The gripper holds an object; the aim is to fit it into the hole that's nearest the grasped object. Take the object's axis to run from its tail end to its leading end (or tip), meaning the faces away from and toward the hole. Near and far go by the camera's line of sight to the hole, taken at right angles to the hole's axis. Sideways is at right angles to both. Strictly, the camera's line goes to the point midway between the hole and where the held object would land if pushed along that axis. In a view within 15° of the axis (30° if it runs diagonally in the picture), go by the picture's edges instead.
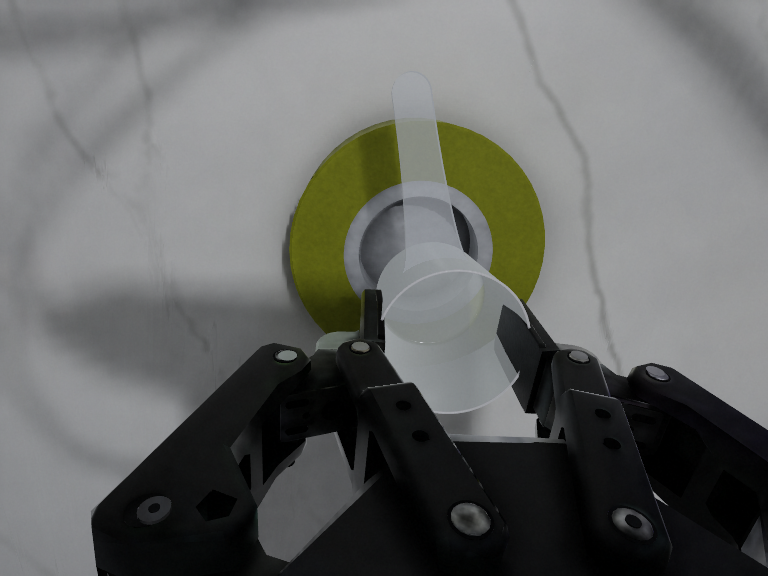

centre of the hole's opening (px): (418, 256)
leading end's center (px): (430, 294)
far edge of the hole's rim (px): (437, 307)
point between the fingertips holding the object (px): (438, 314)
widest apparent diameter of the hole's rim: 120 px
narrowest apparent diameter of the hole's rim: 113 px
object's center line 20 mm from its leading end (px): (438, 312)
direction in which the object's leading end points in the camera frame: [-0.05, -0.30, 0.95]
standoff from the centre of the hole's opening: 12 mm
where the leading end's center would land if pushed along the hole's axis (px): (426, 283)
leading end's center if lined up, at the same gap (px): (422, 265)
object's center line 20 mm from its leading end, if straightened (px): (437, 316)
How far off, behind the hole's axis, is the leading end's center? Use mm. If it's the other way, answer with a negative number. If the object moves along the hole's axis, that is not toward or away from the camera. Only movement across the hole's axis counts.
13
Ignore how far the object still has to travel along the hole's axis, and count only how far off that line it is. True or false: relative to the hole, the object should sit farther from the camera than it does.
False
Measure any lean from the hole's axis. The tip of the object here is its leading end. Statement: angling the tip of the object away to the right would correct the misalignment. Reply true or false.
true
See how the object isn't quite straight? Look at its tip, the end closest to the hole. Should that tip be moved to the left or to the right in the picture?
Right
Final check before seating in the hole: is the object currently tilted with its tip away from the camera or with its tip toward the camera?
It is tilted with its tip 4° away from the camera.
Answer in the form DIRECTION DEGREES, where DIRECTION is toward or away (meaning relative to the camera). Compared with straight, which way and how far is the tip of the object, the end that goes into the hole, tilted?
away 4
